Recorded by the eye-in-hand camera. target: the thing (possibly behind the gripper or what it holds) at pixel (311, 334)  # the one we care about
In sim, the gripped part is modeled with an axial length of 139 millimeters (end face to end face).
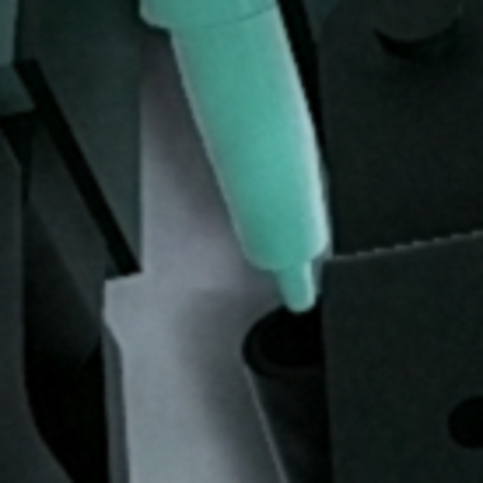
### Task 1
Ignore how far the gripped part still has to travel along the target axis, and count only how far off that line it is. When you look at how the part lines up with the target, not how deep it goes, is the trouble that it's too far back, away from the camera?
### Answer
Yes

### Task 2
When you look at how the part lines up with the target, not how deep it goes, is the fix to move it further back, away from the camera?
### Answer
No

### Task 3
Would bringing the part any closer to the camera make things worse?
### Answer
No
